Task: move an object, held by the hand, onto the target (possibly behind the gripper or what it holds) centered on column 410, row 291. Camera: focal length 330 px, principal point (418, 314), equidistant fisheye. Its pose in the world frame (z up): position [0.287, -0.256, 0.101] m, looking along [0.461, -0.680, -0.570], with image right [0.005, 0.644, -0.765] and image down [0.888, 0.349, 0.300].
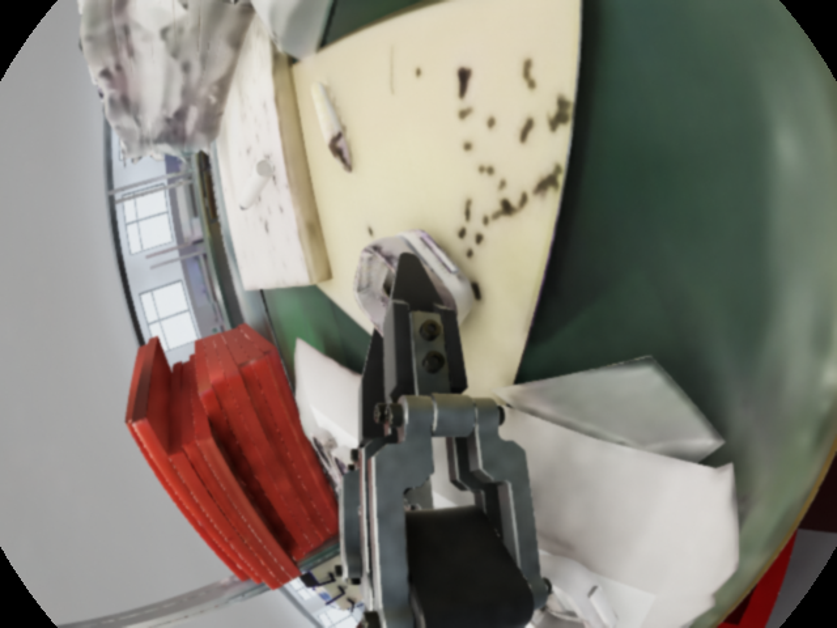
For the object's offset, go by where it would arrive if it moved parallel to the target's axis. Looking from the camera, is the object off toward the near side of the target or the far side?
Near side
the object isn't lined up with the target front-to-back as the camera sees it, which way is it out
forward, toward the camera
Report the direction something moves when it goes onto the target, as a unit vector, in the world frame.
[0.00, 0.00, -1.00]
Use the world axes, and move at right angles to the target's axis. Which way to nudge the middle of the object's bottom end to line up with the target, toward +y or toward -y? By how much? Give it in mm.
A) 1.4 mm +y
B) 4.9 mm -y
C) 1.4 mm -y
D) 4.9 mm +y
B
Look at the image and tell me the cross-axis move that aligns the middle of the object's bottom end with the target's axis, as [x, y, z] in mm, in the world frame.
[0.8, -4.9, 0.0]
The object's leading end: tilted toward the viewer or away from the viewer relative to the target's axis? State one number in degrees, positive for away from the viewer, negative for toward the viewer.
1
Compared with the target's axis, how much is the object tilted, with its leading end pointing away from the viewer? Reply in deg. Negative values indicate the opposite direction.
1
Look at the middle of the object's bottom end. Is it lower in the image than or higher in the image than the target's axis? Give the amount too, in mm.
lower, 1.7 mm
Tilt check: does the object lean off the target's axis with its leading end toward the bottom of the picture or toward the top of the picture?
up
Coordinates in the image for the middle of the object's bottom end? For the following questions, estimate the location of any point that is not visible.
(408, 296)
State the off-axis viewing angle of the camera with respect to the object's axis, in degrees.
55°
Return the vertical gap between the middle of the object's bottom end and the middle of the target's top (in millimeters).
4.8 mm
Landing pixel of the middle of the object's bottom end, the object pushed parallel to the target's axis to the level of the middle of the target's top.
(417, 293)
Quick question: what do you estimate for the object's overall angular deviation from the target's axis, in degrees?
7°
